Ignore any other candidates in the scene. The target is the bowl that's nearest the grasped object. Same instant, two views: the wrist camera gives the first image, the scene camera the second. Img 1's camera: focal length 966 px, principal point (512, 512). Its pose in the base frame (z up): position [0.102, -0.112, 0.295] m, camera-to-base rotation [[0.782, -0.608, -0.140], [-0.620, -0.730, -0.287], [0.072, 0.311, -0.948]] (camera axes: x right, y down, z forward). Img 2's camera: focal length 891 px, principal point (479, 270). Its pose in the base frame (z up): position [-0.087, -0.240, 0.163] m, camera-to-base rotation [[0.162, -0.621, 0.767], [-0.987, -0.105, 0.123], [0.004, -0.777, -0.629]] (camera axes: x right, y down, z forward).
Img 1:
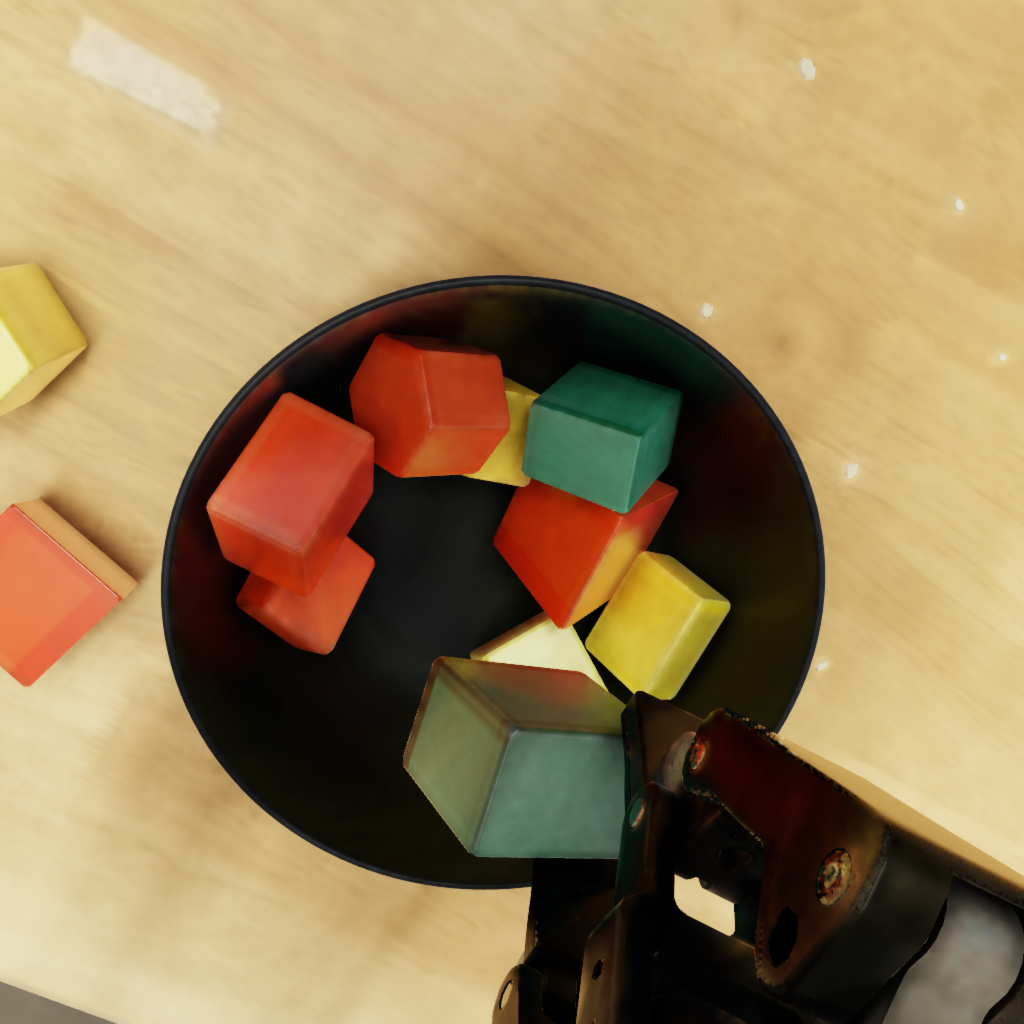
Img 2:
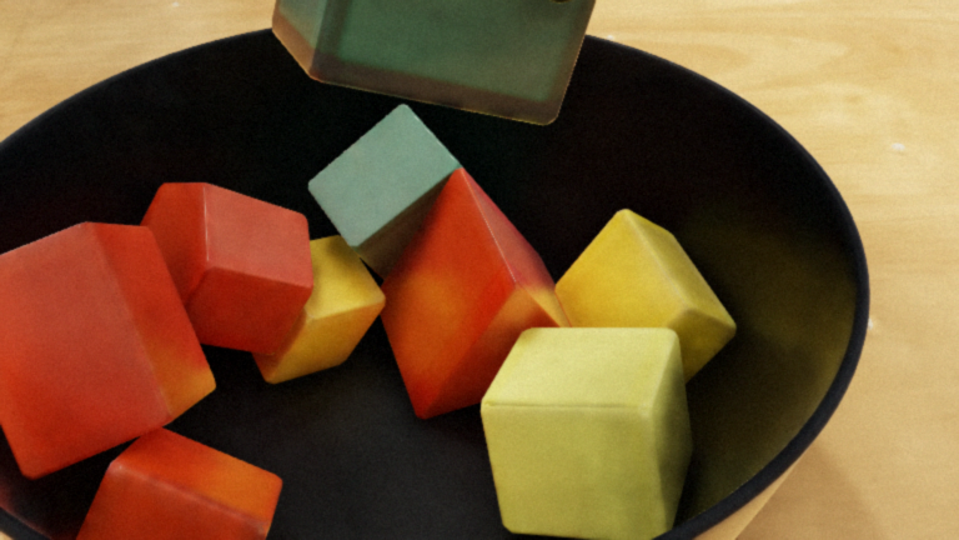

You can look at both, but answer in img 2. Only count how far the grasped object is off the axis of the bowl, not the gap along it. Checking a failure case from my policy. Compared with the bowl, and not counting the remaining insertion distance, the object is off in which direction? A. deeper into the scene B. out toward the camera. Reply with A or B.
B
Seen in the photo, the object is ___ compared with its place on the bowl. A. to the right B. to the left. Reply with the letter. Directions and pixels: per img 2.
A
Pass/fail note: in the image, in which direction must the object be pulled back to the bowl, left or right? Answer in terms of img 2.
Left
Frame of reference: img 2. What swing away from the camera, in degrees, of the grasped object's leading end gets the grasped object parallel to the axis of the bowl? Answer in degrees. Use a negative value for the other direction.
14
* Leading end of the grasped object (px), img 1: (494, 715)
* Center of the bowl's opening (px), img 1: (501, 616)
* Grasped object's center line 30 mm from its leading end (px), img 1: (558, 782)
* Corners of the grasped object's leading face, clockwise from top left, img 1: (434, 651), (582, 670), (547, 772), (398, 763)
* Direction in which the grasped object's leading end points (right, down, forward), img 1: [-0.46, -0.28, 0.84]
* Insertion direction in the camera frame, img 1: [-0.07, -0.31, 0.95]
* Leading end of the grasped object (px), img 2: (411, 79)
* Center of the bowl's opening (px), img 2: (394, 196)
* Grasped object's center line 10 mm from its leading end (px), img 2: (428, 17)
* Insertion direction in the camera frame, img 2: [0.00, 0.78, 0.63]
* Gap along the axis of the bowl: 29.9 mm
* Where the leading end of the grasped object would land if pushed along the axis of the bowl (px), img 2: (418, 230)
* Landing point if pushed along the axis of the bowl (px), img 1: (488, 656)
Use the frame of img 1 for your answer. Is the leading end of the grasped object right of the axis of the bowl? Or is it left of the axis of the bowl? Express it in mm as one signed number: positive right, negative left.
-4.7
